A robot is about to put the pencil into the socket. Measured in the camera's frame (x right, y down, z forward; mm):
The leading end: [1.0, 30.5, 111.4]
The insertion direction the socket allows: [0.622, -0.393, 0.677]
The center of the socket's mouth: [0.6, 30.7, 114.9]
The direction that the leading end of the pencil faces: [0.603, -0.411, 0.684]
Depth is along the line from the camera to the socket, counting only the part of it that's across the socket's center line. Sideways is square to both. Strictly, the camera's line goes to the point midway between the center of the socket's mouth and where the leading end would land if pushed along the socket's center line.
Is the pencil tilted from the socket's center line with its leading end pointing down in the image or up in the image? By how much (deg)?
Up, 2°
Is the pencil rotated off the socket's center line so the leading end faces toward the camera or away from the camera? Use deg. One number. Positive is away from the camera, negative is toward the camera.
0
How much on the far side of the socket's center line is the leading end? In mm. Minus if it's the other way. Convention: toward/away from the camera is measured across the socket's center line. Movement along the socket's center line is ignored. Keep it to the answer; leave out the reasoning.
-3
